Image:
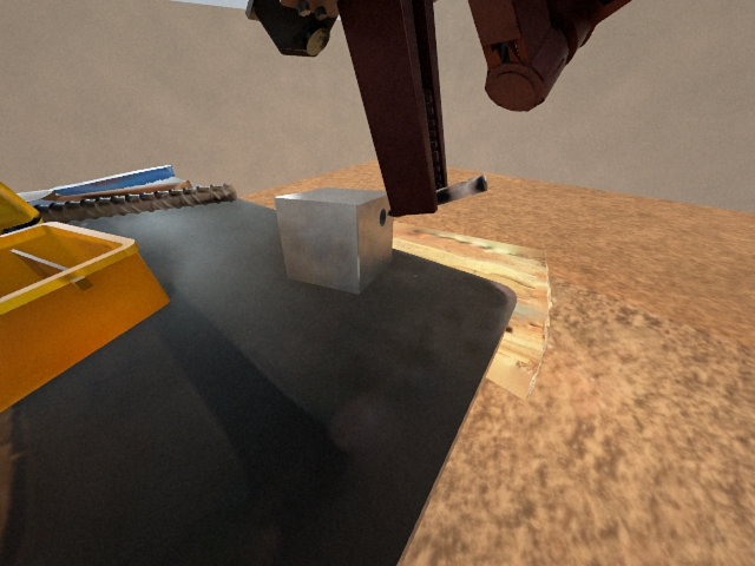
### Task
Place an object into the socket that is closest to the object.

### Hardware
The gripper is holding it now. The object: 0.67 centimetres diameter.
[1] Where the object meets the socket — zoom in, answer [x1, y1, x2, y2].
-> [330, 150, 450, 270]
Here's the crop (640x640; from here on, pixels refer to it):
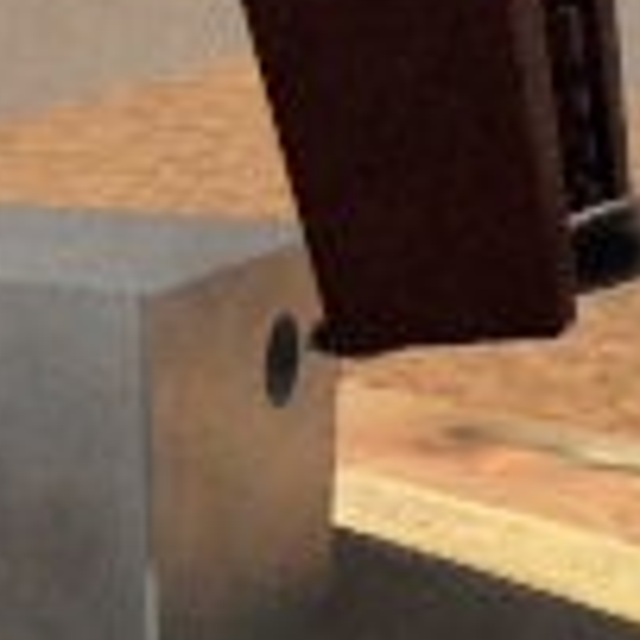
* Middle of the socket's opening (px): (282, 361)
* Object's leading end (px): (307, 343)
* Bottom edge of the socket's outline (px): (277, 410)
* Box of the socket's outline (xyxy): [264, 313, 299, 409]
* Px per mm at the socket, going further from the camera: 3.3
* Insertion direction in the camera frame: [-0.92, -0.19, 0.34]
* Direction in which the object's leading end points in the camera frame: [-0.76, 0.07, 0.65]
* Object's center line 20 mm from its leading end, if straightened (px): (501, 362)
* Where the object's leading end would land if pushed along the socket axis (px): (263, 338)

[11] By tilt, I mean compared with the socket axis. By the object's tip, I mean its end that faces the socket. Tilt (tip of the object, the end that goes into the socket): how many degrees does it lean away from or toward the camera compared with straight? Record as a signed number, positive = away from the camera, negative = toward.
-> 18°

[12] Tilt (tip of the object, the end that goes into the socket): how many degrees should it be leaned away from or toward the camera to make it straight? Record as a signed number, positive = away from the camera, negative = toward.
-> -18°

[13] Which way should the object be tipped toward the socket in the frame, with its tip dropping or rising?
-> rising

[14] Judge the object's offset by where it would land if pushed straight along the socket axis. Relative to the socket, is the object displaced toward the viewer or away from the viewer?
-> Toward the viewer
